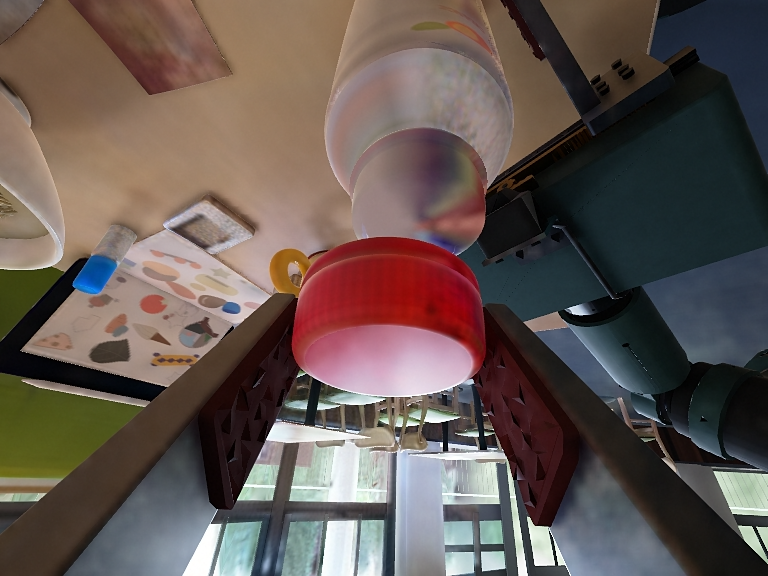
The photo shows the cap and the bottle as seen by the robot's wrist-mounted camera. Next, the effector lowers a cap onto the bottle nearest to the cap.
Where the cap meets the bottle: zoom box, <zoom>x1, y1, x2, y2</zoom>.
<zoom>230, 50, 600, 420</zoom>
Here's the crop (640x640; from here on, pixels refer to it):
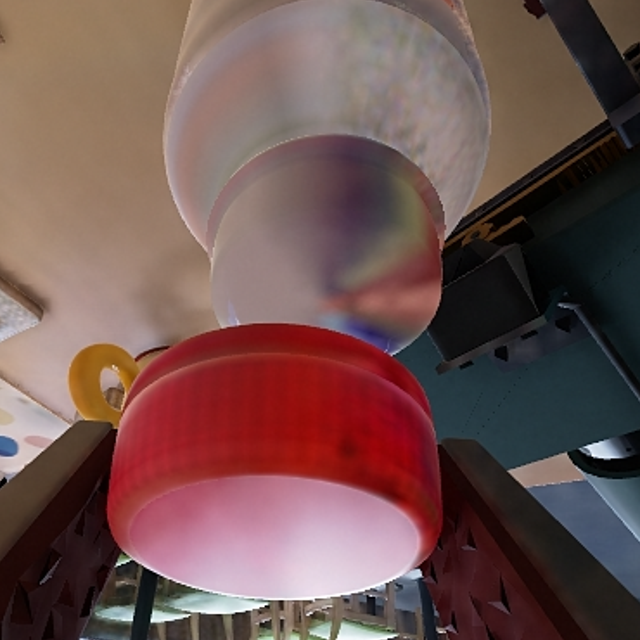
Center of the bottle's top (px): [323, 305]
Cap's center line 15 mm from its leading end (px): [272, 532]
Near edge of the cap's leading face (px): [270, 319]
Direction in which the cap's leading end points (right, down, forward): [0.04, -0.79, 0.62]
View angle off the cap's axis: 54.1°
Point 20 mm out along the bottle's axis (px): [325, 412]
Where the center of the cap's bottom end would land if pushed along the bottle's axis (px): [281, 312]
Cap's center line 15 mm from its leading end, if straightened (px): [271, 537]
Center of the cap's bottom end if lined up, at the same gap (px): [325, 426]
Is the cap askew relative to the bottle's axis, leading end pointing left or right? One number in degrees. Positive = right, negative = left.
-0.8
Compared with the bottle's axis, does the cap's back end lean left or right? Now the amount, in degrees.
Right, 0.8°
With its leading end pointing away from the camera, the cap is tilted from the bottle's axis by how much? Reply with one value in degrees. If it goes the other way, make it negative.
6.0
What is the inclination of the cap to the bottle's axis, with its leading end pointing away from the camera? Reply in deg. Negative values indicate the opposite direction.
6.0
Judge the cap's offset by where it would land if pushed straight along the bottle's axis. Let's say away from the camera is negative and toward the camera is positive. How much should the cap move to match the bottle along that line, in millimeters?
+1.6 mm
